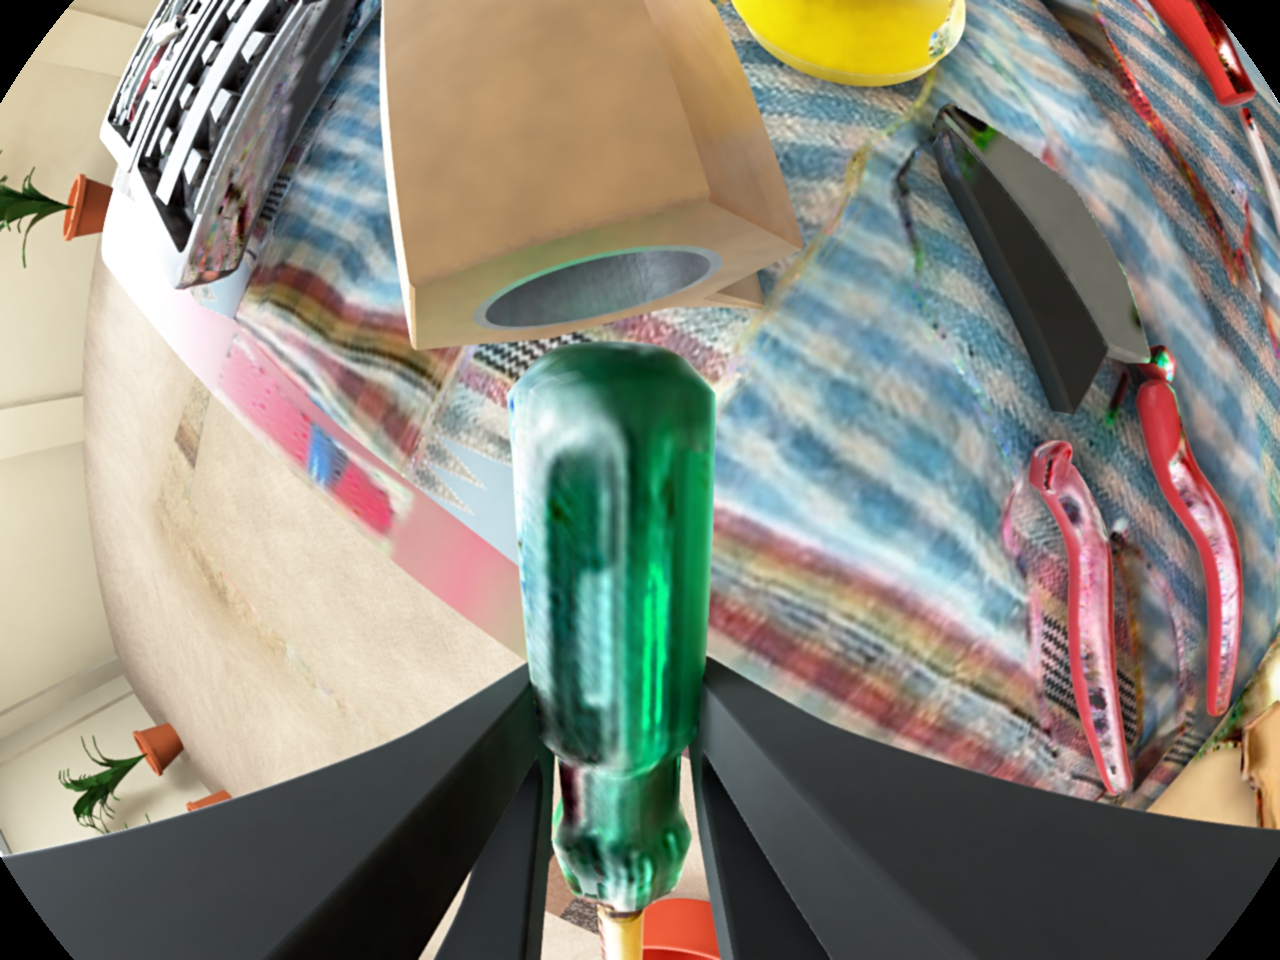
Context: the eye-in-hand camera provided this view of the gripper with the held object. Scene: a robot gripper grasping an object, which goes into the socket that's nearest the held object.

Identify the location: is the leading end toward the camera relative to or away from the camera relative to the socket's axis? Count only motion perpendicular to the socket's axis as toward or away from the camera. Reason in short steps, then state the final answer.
Leading end at [610, 349], socket at [598, 292]
Gap along the axis ≈ 7.2 mm
Pushed straight in, it lands at [596, 290]
Its miss has a component of 3.1 px toward the camera
Scale that way ≈ 1.98 px/mm
Offset = 3.1 / 1.98 = 1.6 mm
Answer: toward

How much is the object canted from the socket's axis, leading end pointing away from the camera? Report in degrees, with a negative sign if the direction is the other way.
1

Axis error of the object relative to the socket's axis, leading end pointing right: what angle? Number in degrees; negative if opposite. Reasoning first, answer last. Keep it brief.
Leading end at [610, 349]
50 mm back along its center line: [615, 735]
If it were straight, that would be at [699, 723]
The difference has a component of 84.2 px left
At about 7.34 px/mm, that's 84.2 / 7.34 = 11.5 mm
Its tail end leans asin(11.5 / 50) = 13° that way, so its leading end points right
Answer: 13
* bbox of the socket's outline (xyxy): [485, 250, 710, 326]
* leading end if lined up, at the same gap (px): [612, 350]
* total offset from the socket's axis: 1.5 mm
